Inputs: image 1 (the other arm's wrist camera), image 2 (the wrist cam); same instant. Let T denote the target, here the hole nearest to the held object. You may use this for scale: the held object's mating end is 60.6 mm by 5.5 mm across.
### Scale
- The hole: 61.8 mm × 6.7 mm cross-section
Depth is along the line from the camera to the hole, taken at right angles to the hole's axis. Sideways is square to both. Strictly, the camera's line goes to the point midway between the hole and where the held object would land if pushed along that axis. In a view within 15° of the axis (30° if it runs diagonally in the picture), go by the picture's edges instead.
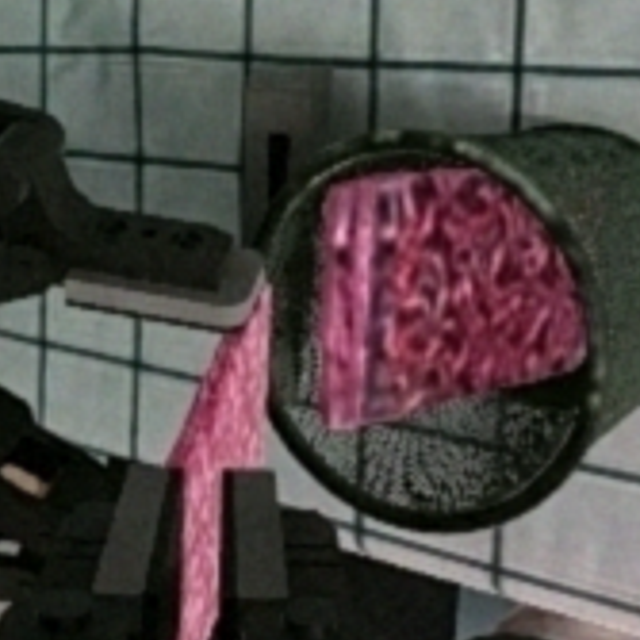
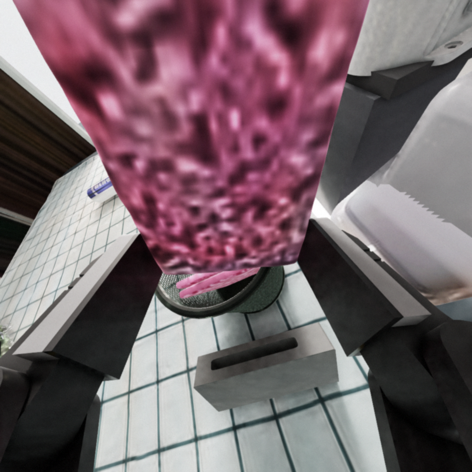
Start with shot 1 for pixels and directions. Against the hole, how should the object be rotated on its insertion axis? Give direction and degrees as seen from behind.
Anticlockwise 3°
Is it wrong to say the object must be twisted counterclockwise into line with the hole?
No
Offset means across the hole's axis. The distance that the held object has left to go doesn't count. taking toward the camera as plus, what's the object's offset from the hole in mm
-11.9 mm
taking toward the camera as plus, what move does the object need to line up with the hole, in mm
+11.9 mm
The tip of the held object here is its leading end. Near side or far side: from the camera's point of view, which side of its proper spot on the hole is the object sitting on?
Far side
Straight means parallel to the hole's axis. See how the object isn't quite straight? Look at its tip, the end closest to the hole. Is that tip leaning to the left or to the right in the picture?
Right
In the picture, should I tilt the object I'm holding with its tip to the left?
Yes
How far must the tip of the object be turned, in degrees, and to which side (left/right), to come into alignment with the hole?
11 degrees, left
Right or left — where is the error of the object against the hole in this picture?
Left
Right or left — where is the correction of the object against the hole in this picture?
Right
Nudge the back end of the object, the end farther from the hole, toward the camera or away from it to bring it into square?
Toward the camera
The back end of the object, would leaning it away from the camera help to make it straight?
No
